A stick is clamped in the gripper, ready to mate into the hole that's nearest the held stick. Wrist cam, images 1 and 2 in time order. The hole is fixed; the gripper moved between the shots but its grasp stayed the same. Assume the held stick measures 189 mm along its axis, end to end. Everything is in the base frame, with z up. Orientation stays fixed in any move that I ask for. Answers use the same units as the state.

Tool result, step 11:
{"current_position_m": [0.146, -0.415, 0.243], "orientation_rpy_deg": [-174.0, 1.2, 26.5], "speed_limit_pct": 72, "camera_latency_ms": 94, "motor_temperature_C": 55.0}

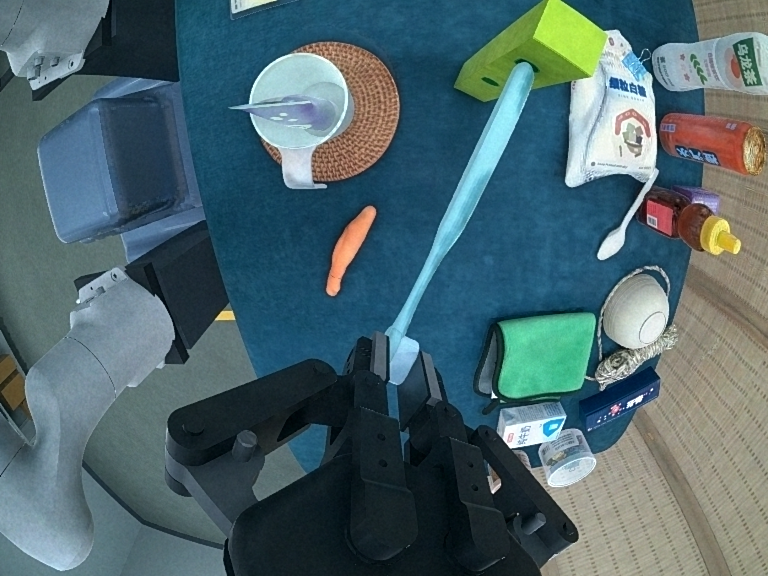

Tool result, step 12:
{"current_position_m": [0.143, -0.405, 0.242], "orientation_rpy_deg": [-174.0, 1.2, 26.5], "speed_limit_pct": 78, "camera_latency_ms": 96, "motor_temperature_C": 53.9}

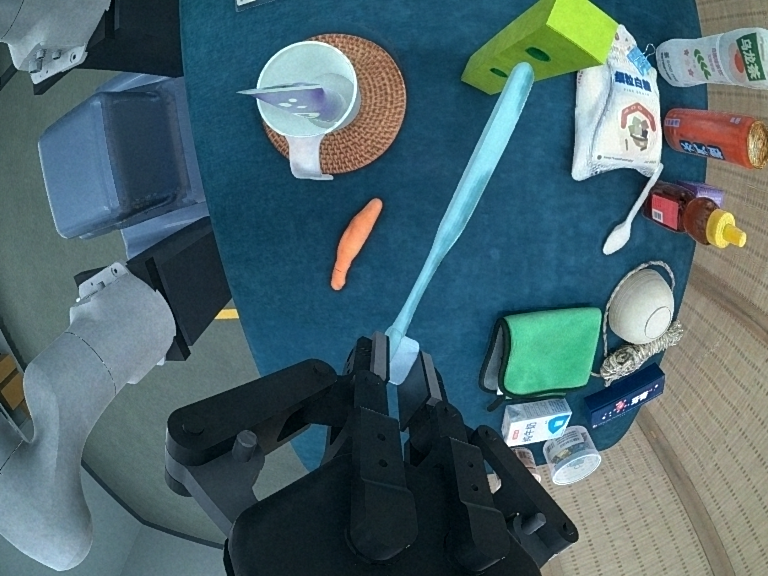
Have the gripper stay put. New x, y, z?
[0.143, -0.405, 0.242]
